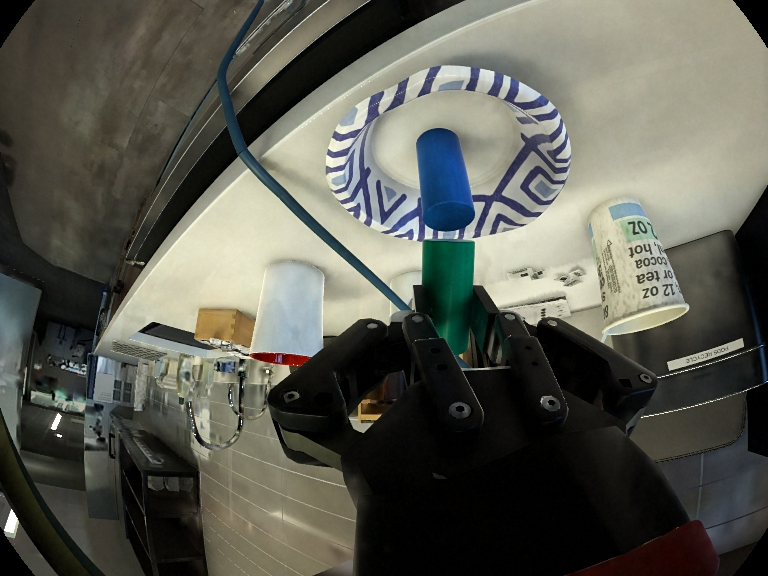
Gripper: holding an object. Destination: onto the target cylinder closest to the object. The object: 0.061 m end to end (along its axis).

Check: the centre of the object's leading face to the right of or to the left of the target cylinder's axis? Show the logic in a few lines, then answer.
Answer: Leading end at [448, 239], target cylinder at [449, 218]
Gap along the axis ≈ 12.5 mm
Pushed straight on, it lands at [446, 220]
Its miss has a component of 3.0 px to the left
Scale that way ≈ 1.81 px/mm
Offset = 3.0 / 1.81 = 1.7 mm
So: left
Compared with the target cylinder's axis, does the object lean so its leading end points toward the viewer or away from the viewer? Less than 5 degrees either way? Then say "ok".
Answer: toward
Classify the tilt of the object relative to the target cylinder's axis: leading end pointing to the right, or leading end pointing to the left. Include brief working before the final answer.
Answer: Leading end at [448, 239]
50 mm back along its center line: [445, 329]
If it were straight, that would be at [456, 332]
The difference has a component of 12.8 px to the left
At about 1.92 px/mm, that's 12.8 / 1.92 = 6.7 mm
Its rear end leans asin(6.7 / 50) = 8° that way, so its leading end points to the right
So: right
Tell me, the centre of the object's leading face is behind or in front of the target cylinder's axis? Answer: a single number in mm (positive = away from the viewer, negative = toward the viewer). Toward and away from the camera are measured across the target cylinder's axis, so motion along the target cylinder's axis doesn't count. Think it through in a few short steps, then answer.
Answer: Leading end at [448, 239], target cylinder at [449, 218]
Gap along the axis ≈ 12.5 mm
Pushed straight on, it lands at [446, 220]
Its miss has a component of 1.7 px away from the viewer
Scale that way ≈ 1.01 px/mm
Offset = 1.7 / 1.01 = 1.7 mm
So: +1.7
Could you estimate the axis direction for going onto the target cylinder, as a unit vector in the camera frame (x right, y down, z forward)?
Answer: [0.00, -0.93, 0.37]
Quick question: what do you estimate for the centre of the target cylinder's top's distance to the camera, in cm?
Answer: 17.3 cm
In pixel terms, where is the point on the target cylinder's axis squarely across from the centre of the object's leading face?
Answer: [451, 237]
